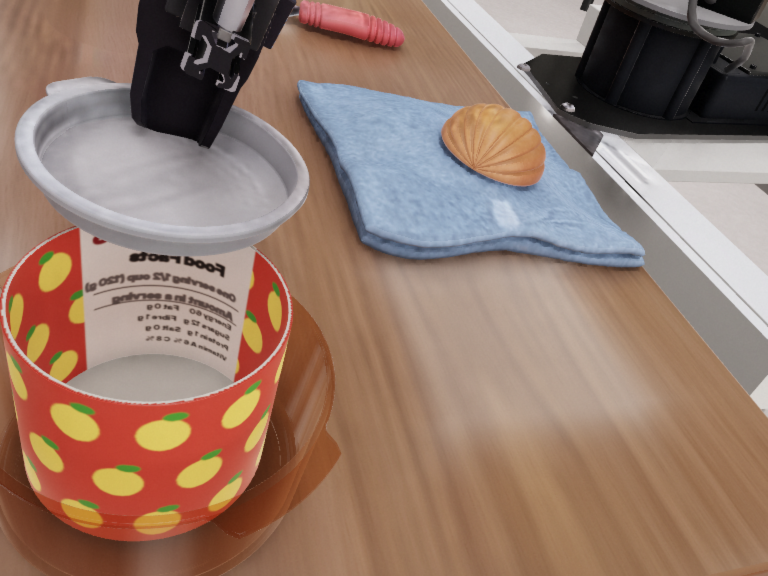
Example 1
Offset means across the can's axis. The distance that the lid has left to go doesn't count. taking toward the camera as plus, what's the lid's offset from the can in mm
-30.0 mm

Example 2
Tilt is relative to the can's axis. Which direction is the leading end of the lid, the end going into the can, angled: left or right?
left

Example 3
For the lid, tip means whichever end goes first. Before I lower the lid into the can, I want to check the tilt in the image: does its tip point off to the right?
No

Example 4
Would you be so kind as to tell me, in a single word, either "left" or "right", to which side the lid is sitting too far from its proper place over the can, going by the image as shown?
right

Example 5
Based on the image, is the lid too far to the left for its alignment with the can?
No
